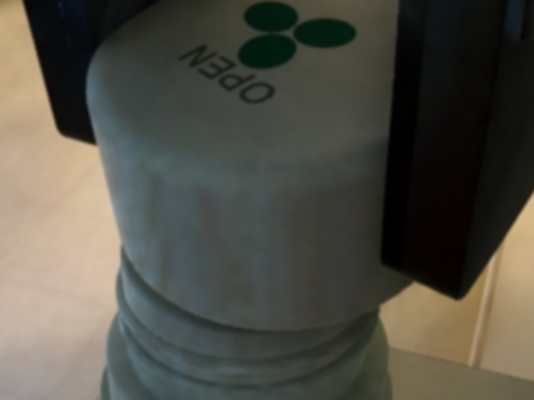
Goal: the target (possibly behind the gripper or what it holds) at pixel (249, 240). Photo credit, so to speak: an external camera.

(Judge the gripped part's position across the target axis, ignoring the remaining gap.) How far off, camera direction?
2 mm too close to the camera.
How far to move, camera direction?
2 mm away from the camera.
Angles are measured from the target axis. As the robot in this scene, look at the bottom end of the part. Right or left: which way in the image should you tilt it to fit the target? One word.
left
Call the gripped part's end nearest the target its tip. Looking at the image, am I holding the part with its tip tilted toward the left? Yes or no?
No
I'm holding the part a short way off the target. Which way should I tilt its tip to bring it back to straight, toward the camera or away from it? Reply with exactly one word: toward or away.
toward
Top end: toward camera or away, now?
toward
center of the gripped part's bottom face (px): [284, 205]
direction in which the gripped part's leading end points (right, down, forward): [0.05, 0.60, 0.80]
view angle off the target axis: 52°
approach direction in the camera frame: [-0.04, 0.72, 0.69]
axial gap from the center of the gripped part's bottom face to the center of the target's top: 5 mm
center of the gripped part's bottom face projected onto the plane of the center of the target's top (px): [281, 252]
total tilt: 10°
